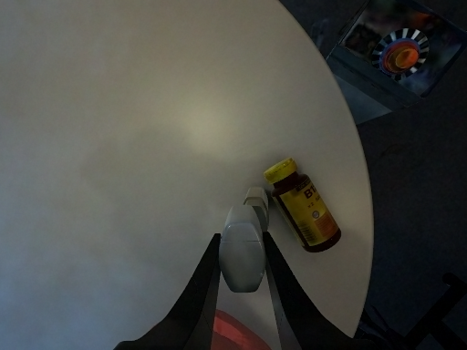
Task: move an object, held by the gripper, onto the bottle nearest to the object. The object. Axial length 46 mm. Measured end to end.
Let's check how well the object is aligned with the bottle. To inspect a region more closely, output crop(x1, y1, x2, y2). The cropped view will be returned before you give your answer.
crop(190, 150, 300, 260)
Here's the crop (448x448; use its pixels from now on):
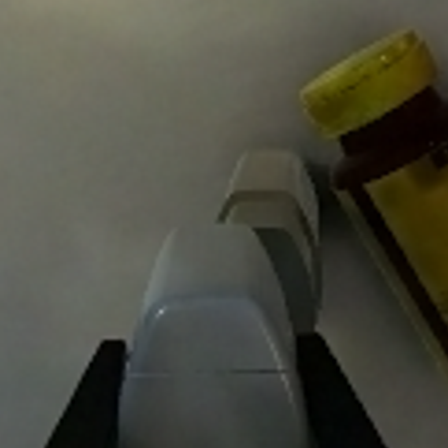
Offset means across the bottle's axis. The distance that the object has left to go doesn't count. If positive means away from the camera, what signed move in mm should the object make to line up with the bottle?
+1.4 mm
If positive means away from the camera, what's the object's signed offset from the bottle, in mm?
-1.4 mm
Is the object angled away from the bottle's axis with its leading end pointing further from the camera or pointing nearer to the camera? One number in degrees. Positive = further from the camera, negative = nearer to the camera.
1
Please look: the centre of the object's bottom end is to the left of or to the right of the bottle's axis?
Left
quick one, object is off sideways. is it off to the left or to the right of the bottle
to the left
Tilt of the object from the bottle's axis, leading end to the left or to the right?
Left
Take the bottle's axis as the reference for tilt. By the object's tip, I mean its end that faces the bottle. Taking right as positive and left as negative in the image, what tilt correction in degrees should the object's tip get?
4°
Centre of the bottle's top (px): (260, 316)
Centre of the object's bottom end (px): (216, 335)
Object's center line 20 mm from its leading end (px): (215, 375)
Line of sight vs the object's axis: 20°
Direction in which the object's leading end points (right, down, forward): [0.05, -0.10, 0.99]
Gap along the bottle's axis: 19.5 mm
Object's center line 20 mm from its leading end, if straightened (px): (206, 375)
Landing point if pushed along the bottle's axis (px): (223, 303)
